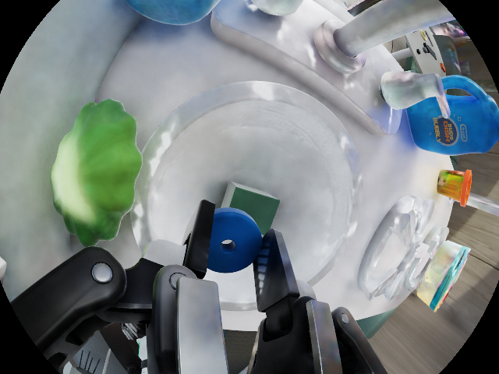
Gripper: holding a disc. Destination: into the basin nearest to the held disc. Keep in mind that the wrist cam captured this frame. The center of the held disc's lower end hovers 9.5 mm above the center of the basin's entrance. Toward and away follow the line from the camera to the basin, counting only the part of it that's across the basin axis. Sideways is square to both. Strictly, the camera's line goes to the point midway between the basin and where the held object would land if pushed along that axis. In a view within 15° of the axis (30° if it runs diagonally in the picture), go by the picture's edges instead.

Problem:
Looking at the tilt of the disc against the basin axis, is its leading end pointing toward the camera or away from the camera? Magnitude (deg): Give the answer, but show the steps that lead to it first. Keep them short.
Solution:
If it were straight, the disc would be seen about 29° from end-on
It's seen about 28° from end-on
Its tail end leans 29 - 28 = 1° toward the camera, so its leading end points away from the camera
Final answer: away, 1°

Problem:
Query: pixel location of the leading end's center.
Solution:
(226, 237)

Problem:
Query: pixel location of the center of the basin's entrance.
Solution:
(267, 220)

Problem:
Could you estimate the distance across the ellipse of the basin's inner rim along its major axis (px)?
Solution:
214 px

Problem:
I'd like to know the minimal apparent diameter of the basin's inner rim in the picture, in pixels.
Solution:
195 px

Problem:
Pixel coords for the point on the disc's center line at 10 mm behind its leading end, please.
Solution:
(228, 246)

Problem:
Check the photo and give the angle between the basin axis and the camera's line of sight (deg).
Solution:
30°

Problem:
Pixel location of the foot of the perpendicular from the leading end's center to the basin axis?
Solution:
(272, 227)

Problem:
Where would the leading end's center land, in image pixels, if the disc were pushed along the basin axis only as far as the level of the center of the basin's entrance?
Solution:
(224, 230)
